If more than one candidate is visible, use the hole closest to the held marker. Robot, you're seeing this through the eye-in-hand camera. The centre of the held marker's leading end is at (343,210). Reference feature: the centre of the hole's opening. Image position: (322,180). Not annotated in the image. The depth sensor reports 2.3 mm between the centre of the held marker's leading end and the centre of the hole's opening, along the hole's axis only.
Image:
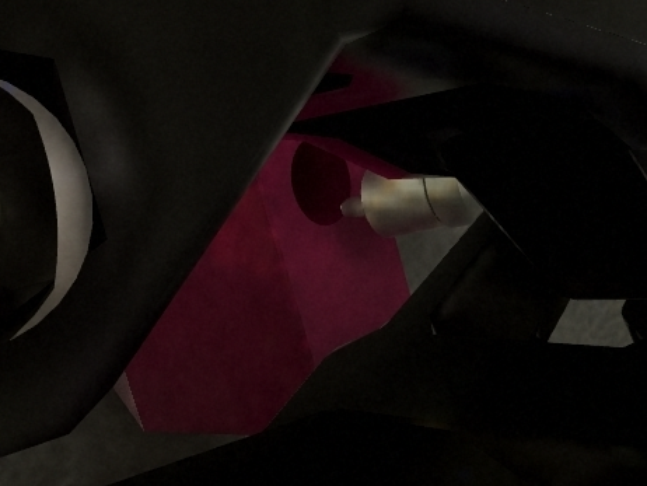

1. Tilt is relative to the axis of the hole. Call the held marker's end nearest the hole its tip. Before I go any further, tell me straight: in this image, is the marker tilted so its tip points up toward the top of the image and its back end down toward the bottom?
No
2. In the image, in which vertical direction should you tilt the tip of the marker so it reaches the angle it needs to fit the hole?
Up
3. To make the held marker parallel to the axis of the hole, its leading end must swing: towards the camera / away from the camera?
away
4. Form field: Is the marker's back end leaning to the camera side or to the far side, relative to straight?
The back end leans 4° to the far side.
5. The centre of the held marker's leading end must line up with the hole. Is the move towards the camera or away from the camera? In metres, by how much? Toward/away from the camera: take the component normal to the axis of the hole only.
0.001 m towards
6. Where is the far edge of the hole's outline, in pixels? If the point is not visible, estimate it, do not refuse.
(350,176)
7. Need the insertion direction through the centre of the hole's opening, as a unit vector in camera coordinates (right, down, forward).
[-0.84, 0.13, 0.52]
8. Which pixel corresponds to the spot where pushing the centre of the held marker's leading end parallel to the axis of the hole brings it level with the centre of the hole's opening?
(331,211)
